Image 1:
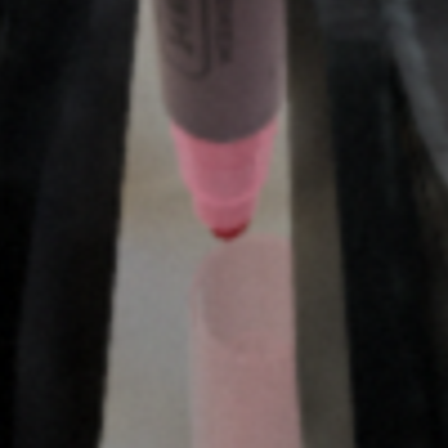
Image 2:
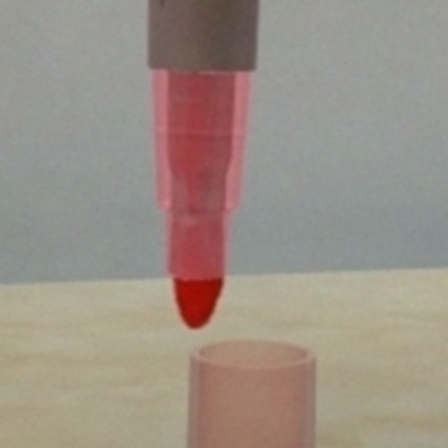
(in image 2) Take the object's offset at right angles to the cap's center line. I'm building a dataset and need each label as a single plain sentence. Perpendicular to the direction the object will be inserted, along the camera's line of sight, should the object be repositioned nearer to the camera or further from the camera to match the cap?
It should be repositioned nearer to the camera.
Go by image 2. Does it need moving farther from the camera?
No.
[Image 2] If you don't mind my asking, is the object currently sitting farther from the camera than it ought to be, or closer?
farther
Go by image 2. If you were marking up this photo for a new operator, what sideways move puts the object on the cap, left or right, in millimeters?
Right, 5.9 mm
